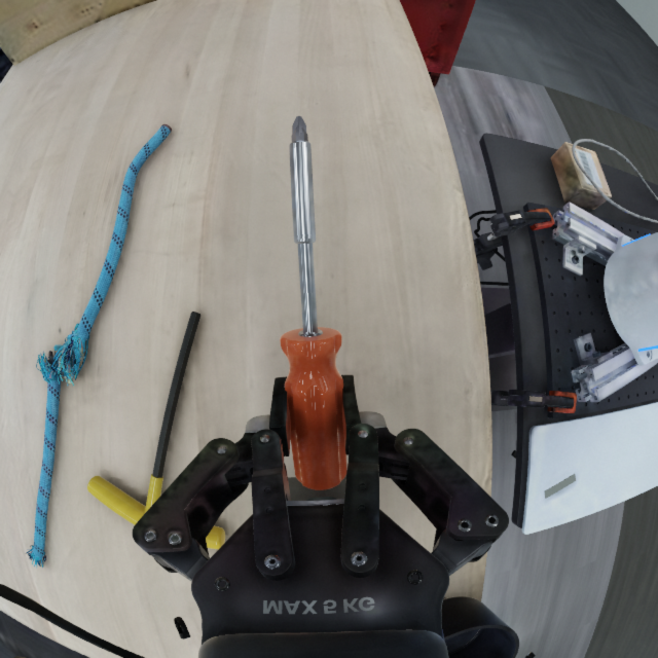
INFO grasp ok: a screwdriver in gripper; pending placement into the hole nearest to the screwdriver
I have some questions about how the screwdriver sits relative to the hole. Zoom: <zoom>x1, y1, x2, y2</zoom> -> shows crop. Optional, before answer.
<zoom>150, 260, 480, 590</zoom>
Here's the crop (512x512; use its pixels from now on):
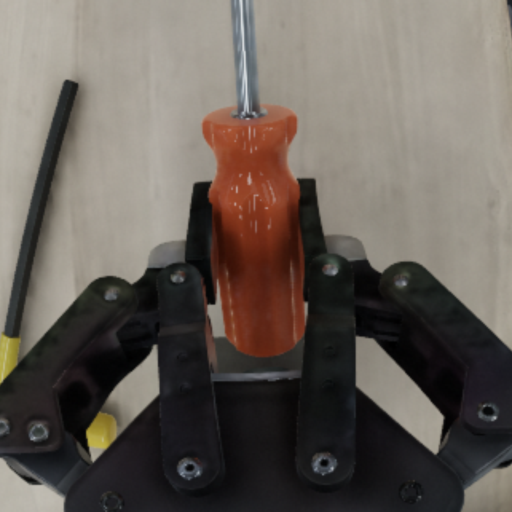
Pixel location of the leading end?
(265, 337)
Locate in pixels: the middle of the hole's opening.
(266, 394)
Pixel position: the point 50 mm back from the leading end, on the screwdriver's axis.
(256, 218)
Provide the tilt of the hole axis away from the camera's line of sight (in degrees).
45°
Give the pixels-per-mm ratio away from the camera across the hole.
1.9
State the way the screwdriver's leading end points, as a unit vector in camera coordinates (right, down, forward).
[0.05, 0.97, 0.24]
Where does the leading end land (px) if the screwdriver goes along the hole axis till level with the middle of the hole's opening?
(268, 358)
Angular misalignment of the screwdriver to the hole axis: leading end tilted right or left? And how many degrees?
Left, 1°
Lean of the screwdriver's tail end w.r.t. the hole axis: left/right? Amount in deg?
Right, 1°
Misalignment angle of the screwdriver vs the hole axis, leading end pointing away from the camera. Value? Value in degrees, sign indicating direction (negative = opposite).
0
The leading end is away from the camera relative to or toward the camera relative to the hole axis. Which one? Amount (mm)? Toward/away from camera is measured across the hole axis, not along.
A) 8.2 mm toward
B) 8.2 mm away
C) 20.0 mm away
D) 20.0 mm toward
C
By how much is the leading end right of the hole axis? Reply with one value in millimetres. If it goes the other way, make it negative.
2.0
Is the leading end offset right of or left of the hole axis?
Right
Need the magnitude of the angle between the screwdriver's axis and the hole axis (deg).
1°
